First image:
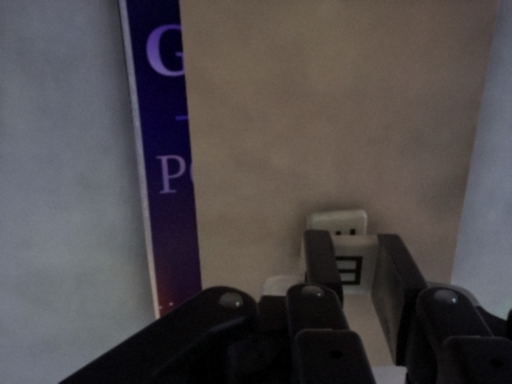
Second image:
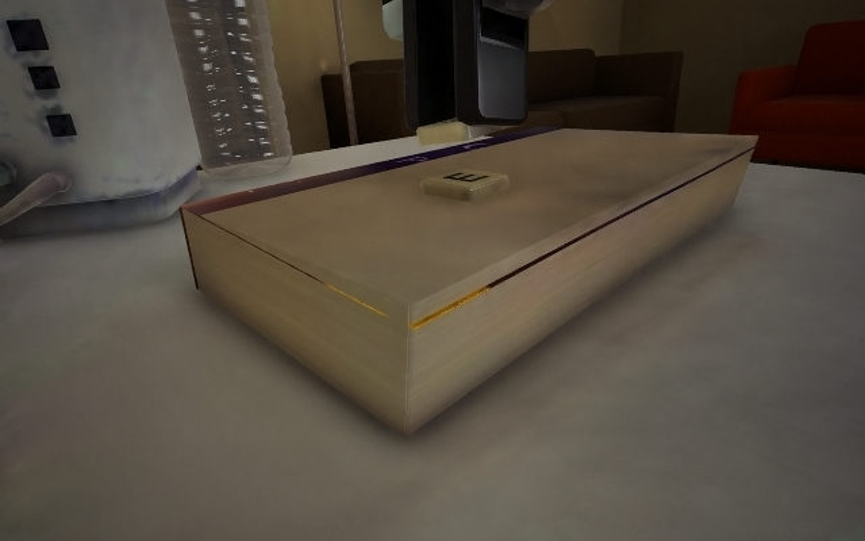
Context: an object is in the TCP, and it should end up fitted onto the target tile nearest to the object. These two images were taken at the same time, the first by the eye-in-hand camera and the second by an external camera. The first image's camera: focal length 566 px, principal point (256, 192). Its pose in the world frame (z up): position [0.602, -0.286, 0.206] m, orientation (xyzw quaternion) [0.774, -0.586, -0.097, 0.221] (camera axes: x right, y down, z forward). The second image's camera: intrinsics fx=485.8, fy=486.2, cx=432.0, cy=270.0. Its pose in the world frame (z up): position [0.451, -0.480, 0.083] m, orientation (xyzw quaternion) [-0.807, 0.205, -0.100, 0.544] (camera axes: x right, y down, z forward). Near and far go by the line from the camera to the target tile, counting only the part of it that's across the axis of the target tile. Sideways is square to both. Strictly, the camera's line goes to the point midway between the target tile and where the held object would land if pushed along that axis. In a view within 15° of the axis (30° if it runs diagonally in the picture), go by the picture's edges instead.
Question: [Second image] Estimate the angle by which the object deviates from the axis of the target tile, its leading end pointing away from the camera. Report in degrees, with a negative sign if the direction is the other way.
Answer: -2.4
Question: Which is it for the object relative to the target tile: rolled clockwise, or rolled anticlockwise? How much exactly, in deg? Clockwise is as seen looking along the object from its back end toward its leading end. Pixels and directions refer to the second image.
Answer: 0.2° clockwise
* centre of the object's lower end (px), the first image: (346, 260)
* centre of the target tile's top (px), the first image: (337, 241)
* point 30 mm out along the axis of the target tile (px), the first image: (362, 298)
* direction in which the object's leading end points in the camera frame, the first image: [0.02, -0.52, 0.86]
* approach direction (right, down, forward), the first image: [-0.11, -0.46, 0.88]
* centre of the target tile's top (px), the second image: (464, 177)
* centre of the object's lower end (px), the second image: (463, 136)
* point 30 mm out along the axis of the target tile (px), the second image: (460, 66)
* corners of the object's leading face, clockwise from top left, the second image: (416, 146), (461, 133), (511, 126), (466, 141)
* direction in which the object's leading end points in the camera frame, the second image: [0.20, 0.92, 0.33]
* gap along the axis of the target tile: 11.4 mm
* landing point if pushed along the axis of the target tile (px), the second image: (465, 176)
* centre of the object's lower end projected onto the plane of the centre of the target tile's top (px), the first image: (337, 240)
